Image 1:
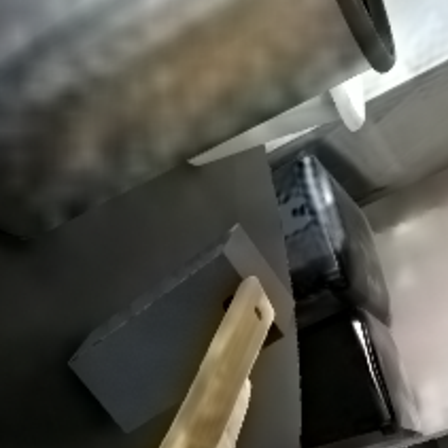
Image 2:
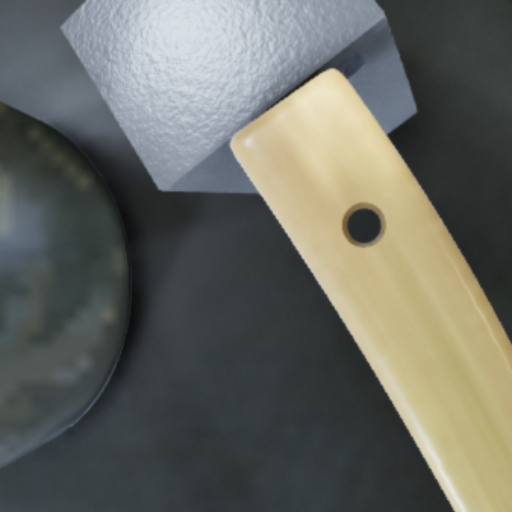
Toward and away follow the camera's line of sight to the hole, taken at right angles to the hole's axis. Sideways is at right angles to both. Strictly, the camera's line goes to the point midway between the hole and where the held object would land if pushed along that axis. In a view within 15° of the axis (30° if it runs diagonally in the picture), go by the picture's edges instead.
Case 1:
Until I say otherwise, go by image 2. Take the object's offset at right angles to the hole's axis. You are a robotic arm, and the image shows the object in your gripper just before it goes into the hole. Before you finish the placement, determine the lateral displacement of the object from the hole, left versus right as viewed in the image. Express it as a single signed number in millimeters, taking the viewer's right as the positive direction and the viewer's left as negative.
-4.6 mm
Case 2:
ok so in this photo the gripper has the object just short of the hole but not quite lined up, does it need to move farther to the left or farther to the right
farther to the right
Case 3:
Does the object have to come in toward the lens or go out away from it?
out
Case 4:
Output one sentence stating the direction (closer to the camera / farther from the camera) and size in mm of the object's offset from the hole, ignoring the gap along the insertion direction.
The object is 9.6 mm closer to the camera.
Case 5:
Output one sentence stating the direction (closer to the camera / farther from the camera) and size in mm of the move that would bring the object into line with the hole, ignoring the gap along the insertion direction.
Move it 9.6 mm farther from the camera.
